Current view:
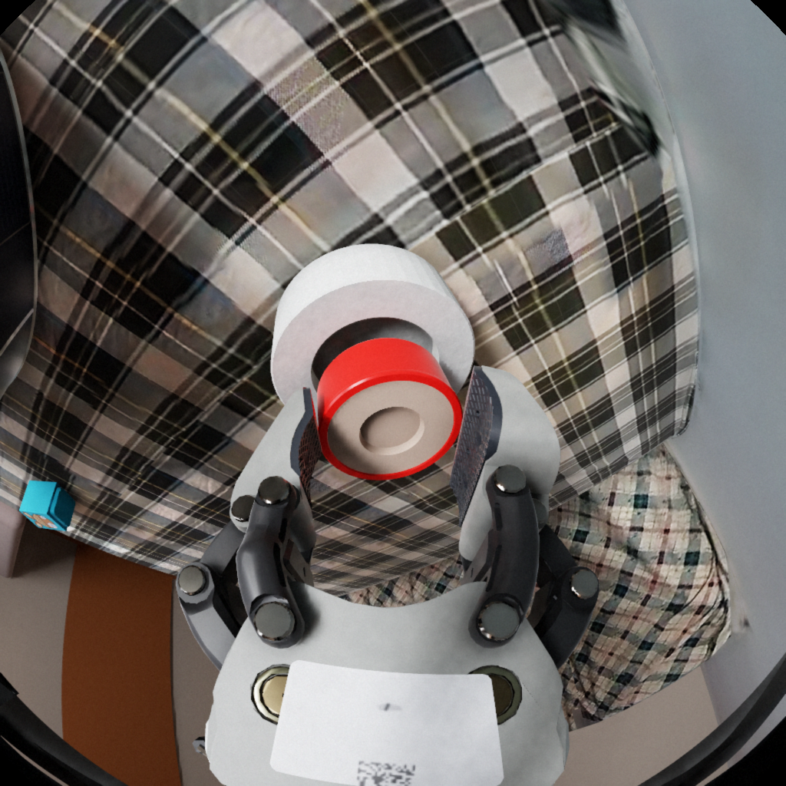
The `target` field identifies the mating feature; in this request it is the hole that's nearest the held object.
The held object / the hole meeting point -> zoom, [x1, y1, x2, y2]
[250, 240, 520, 510]
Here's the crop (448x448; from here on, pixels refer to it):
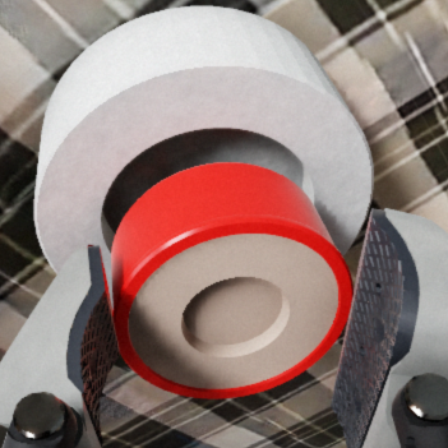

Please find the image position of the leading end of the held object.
(217, 252)

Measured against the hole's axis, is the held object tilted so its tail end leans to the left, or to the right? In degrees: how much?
Right, 1°

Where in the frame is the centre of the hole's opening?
(209, 218)

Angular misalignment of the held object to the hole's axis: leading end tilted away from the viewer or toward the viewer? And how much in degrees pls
Away, 7°

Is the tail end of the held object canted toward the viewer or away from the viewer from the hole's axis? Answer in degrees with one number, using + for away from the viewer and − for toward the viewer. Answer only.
-7

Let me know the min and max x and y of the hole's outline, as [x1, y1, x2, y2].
[101, 128, 313, 291]

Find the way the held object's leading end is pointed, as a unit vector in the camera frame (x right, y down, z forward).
[-0.19, -0.61, 0.77]

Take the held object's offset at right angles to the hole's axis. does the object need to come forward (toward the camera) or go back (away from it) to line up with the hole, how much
forward, 5.9 mm

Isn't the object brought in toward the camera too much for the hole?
No

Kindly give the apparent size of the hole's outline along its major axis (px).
216 px

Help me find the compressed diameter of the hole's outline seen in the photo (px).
159 px

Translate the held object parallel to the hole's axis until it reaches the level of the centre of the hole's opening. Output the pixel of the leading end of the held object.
(213, 235)

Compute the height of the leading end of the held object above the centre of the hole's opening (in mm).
6.1 mm

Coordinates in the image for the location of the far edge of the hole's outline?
(225, 287)

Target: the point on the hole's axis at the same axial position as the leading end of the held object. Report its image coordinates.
(213, 235)
